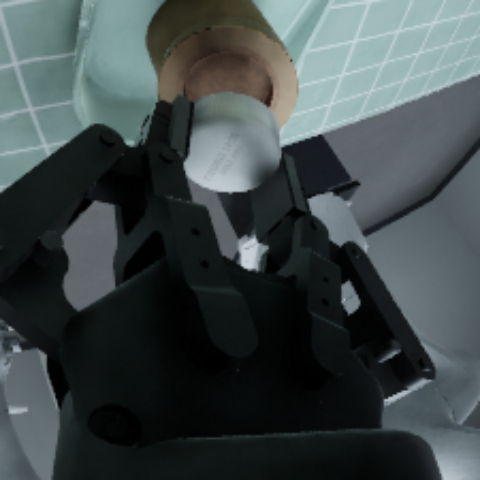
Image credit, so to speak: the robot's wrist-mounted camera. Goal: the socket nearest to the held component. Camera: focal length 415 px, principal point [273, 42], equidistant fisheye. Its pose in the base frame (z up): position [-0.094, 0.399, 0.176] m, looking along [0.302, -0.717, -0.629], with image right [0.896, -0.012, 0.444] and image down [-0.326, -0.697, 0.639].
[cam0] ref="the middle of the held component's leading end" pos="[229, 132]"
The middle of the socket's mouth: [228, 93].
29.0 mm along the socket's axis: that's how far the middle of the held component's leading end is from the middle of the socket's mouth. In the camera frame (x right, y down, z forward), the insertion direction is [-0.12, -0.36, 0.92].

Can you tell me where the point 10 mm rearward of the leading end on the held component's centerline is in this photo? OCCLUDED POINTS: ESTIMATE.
[228, 149]

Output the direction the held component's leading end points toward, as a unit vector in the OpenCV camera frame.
[-0.03, -0.46, 0.89]

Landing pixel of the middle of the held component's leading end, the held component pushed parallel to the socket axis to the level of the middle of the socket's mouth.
[228, 99]

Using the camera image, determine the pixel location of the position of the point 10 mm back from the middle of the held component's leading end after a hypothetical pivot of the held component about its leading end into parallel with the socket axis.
[230, 146]

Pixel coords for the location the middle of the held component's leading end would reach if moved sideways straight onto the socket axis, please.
[229, 126]

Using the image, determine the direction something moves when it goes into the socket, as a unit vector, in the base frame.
[0.29, -0.41, -0.86]

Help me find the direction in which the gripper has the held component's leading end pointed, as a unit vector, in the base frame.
[0.39, -0.31, -0.87]

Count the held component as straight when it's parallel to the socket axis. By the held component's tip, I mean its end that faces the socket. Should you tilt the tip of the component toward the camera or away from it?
away

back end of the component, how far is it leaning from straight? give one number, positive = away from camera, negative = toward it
+6°

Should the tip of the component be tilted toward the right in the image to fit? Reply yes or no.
no

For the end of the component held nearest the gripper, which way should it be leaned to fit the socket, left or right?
right

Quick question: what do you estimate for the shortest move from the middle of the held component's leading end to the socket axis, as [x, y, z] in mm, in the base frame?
[0.7, 2.8, -1.1]

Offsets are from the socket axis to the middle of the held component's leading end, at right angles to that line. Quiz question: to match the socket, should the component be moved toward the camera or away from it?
Toward it

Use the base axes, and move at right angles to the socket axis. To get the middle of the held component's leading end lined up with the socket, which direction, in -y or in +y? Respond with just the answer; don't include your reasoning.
+y
